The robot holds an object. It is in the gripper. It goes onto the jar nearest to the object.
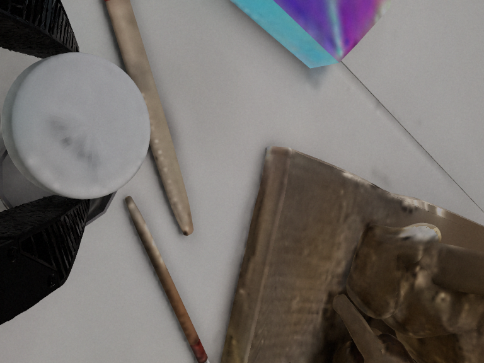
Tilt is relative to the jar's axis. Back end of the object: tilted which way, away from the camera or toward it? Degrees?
Away from the camera, 8°
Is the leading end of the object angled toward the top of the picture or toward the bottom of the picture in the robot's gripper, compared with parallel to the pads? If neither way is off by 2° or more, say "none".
none
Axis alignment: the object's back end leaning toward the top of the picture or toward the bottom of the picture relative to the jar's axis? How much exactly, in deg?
2° up
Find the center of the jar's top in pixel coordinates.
(64, 176)
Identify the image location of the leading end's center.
(78, 127)
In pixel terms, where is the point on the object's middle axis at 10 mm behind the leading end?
(90, 127)
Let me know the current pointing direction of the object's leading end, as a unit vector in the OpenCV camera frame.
[-0.75, -0.08, 0.65]
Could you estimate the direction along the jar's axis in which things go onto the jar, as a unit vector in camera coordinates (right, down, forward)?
[-0.65, -0.10, 0.75]
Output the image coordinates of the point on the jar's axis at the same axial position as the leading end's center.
(74, 178)
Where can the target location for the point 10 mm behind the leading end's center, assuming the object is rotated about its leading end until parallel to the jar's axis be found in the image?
(87, 127)
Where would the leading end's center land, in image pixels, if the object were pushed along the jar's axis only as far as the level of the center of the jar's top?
(68, 127)
